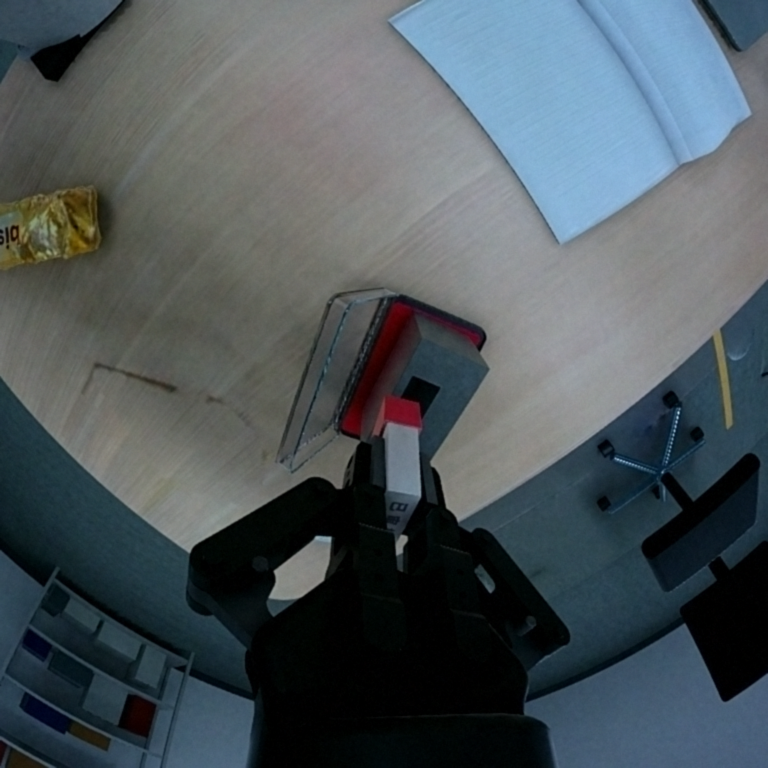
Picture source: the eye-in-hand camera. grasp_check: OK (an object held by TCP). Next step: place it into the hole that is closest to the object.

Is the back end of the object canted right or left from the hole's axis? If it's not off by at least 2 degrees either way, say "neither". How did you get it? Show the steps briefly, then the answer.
Leading end at (392, 426)
50 mm back along its center line: (392, 494)
If it were straight, that would be at (396, 490)
The difference has a component of 5.0 px left
At about 2.32 px/mm, that's 5.0 / 2.32 = 2.2 mm
Its back end leans asin(2.2 / 50) = 3° that way, so its leading end points right
Answer: Left
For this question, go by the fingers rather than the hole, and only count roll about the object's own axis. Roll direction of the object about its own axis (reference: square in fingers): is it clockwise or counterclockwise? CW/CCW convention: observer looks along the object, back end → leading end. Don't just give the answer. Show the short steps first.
Across its leading end, its midline runs from (376, 422) to (408, 430)
Square in the fingers, that would run from (376, 420) to (407, 432)
So it's rolled about 9° counterclockwise
Answer: Counterclockwise
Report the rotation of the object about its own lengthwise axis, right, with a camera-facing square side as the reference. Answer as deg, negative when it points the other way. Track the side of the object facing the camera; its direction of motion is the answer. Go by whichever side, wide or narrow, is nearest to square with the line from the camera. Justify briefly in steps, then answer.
Across its leading end, its midline runs from (376, 422) to (408, 430)
Square to the camera, that would run from (375, 426) to (409, 426)
So it's rolled about 16° right
Answer: 16
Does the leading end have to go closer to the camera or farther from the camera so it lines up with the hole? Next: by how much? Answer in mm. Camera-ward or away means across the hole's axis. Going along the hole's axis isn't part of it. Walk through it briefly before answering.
Leading end at (392, 426), hole at (412, 406)
Gap along the axis ≈ 33.9 mm
Pushed straight in, it lands at (390, 396)
Its miss has a component of 12.9 px closer to the camera
Scale that way ≈ 1.4 px/mm
Offset = 12.9 / 1.4 = 9.2 mm
Answer: 9.2 mm farther
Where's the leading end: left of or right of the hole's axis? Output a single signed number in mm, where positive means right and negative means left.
-13.0
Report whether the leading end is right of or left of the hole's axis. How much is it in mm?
13.0 mm left
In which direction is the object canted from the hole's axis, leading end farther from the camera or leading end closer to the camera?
Closer
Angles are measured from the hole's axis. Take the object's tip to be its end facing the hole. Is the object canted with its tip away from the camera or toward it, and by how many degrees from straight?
Tip toward the camera, 3°
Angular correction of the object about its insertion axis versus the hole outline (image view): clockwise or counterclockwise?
clockwise
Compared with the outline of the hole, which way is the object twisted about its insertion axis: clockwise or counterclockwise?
It's twisted counterclockwise.
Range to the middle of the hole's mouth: 23.6 cm
